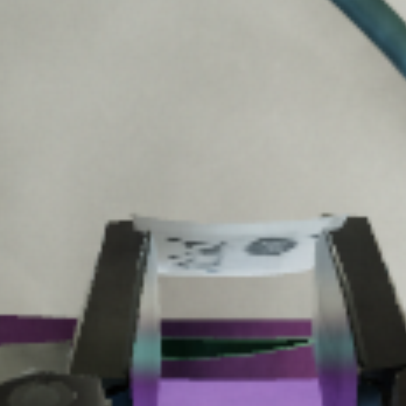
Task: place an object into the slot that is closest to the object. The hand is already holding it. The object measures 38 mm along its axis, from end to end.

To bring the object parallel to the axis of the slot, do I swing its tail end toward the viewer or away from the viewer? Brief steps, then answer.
If it were straight, the object would be seen about 34° from end-on
It's seen about 10° from end-on
Its tail end leans 34 - 10 = 24° toward the viewer, so its leading end points away from the viewer
Answer: away
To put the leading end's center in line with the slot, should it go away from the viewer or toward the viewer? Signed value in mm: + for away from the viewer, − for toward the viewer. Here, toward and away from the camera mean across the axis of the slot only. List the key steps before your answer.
Leading end at (229, 273), slot at (222, 349)
Gap along the axis ≈ 4.2 mm
Pushed straight in, it lands at (228, 287)
Its miss has a component of 62.0 px away from the viewer
Scale that way ≈ 5.2 px/mm
Offset = 62.0 / 5.2 = 11.9 mm
Answer: -11.9
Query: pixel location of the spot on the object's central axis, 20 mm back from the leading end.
(234, 249)
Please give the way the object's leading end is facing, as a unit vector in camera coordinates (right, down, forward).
[0.01, 0.34, 0.94]
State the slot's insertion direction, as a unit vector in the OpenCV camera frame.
[0.02, 0.70, 0.71]
